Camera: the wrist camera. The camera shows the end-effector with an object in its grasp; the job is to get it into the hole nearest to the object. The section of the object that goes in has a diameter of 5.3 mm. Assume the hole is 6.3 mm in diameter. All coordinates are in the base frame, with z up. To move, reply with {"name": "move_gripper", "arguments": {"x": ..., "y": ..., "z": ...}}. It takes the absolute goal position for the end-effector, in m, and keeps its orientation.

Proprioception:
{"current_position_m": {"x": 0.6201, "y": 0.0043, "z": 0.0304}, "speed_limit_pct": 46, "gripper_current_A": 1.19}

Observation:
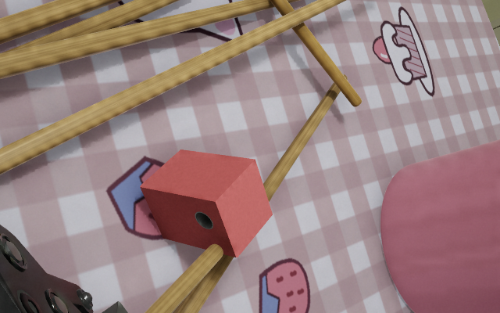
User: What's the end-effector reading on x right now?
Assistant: 0.6201 m
